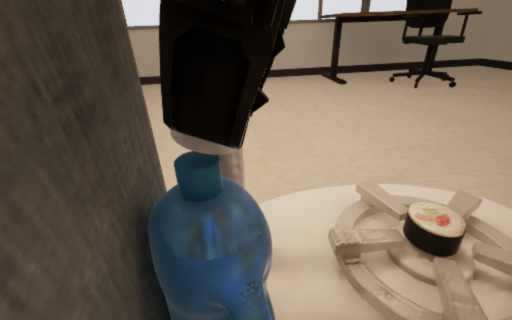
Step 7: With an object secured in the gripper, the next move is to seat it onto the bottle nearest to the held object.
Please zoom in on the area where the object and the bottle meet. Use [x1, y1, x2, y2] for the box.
[160, 100, 260, 200]
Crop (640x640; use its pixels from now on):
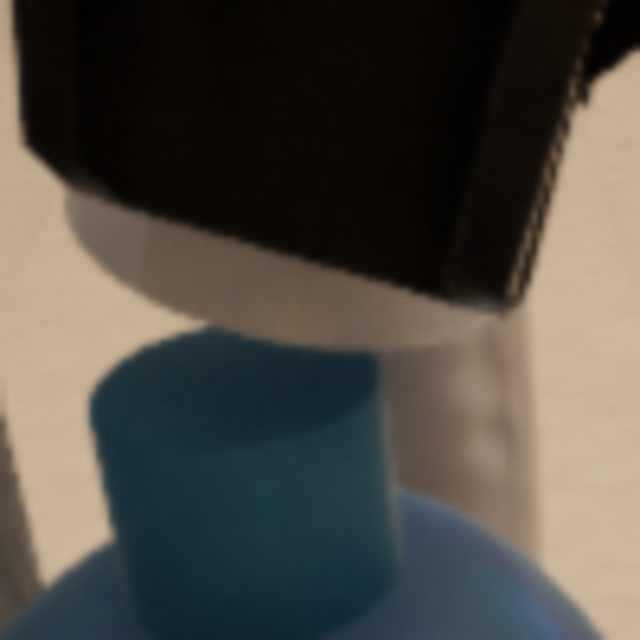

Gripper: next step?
Tilt the object's tail end 16° to the left and 5° away from the viewer, pivoting on its lower end. Move the object 4 mm to the left and 9 mm toward the viewer. Then slide it straight on.
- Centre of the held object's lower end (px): (296, 241)
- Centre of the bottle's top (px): (235, 378)
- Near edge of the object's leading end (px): (311, 353)
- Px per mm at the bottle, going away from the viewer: 8.3
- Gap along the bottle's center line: 4 mm
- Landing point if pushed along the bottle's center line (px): (304, 300)
